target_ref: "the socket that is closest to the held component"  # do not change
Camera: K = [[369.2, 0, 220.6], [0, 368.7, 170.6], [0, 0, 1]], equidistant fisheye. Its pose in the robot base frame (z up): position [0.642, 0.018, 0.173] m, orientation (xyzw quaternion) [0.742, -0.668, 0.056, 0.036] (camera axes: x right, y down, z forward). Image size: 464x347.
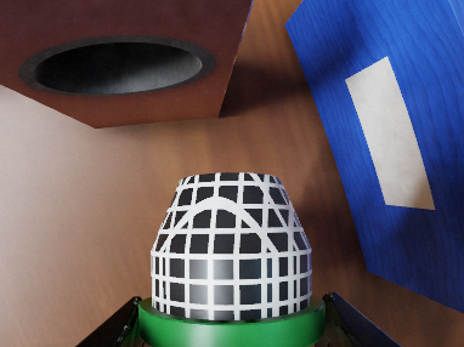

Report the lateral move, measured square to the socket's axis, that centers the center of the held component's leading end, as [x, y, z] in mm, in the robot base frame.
[-5.0, 26.0, -3.8]

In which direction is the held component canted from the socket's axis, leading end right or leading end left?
right

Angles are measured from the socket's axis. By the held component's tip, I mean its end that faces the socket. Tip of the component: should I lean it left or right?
Left.

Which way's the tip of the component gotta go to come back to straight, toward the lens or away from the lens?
Toward

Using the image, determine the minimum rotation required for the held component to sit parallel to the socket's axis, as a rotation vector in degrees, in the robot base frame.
[2, -8, 5]

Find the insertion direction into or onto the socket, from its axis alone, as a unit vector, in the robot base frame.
[0.98, 0.19, 0.00]

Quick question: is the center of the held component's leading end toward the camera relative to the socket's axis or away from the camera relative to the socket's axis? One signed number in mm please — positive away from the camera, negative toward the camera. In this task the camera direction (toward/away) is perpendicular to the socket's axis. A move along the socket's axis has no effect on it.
-3.5

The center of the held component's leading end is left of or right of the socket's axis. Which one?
right
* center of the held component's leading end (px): (230, 180)
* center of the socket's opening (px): (117, 73)
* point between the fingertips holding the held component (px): (230, 318)
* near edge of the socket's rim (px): (101, 43)
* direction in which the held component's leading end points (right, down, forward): [-0.01, -0.99, 0.17]
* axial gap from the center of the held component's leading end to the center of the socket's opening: 30.3 mm
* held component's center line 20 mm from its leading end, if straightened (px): (236, 259)
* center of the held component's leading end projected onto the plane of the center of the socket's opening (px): (219, 61)
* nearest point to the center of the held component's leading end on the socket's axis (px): (124, 189)
